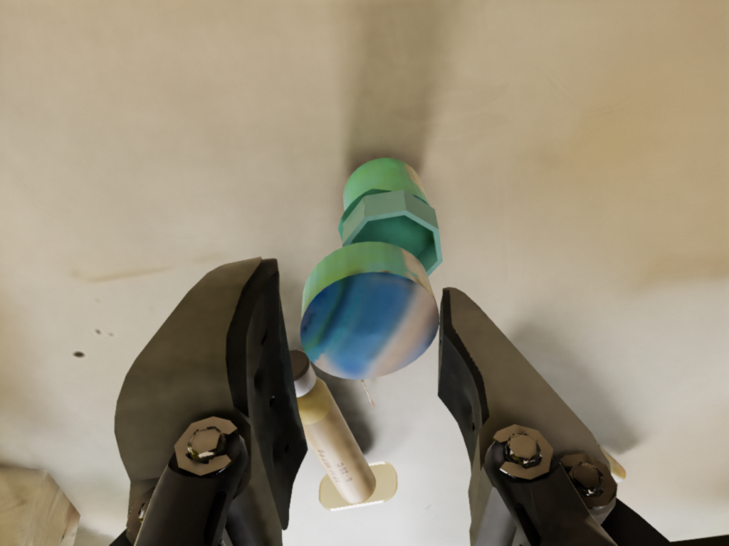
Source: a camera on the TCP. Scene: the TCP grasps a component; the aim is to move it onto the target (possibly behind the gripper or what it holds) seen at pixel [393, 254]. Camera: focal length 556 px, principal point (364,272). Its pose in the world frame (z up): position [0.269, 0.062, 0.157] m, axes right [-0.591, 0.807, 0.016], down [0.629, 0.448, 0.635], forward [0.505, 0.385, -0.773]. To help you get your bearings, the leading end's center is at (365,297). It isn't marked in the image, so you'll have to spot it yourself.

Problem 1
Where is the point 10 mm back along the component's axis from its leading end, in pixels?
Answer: (366,322)
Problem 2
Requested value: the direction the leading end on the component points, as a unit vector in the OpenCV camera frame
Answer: [-0.02, -0.56, 0.83]
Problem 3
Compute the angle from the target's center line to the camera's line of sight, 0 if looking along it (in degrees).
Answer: 38
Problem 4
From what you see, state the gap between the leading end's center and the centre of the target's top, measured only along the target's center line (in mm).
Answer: 19
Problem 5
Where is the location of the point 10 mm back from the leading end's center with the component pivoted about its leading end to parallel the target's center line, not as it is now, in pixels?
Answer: (366,326)
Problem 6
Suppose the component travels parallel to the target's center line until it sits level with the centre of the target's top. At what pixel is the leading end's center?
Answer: (364,249)
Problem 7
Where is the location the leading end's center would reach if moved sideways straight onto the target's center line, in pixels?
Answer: (397,301)
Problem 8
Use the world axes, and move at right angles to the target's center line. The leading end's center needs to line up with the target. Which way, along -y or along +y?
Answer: +y
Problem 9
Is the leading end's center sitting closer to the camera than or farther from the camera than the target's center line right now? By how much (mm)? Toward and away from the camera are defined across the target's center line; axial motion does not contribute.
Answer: 2 mm closer
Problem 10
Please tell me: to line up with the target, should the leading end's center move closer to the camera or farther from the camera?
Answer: farther
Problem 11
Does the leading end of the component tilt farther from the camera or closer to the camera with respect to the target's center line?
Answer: farther
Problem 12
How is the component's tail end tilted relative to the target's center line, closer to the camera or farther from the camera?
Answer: closer
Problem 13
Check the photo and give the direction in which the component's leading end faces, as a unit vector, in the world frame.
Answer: [0.08, 0.05, -1.00]
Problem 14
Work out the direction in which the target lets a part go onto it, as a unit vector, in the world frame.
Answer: [0.00, 0.00, -1.00]
